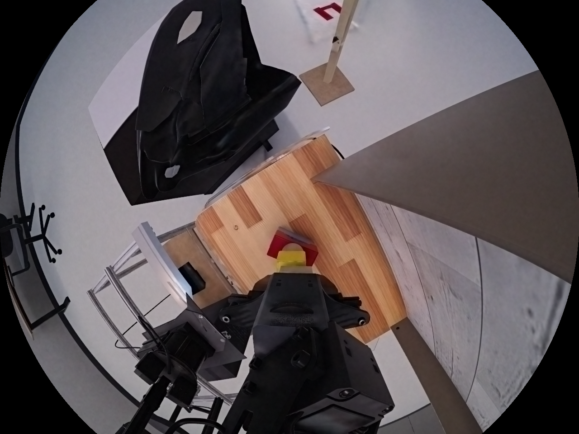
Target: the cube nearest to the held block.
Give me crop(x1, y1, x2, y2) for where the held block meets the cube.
crop(240, 220, 340, 320)
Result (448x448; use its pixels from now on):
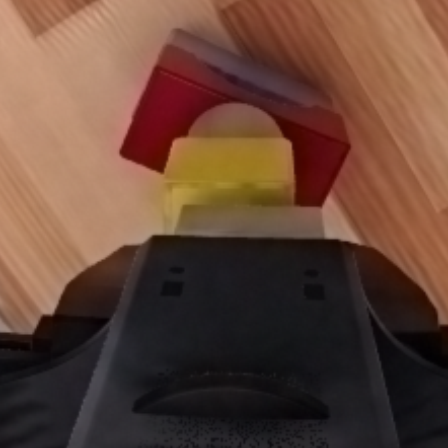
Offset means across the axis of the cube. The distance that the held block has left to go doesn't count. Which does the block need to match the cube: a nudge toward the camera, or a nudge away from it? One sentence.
It needs a nudge toward the camera.
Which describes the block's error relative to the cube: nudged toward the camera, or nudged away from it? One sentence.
It's nudged away from the camera.
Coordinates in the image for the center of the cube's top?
(227, 245)
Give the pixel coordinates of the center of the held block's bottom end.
(249, 266)
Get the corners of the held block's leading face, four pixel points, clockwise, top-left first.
(181, 202), (321, 205), (315, 325), (182, 322)
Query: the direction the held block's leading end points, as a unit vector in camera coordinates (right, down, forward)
[0.04, -0.15, 0.99]
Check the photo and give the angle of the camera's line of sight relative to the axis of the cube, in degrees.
26°
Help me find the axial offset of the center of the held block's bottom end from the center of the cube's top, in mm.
3.4 mm
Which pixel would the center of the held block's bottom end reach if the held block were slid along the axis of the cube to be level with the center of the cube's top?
(250, 259)
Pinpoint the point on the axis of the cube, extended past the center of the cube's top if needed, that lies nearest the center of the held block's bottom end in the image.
(226, 252)
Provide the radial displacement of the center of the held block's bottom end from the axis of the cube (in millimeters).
6.1 mm
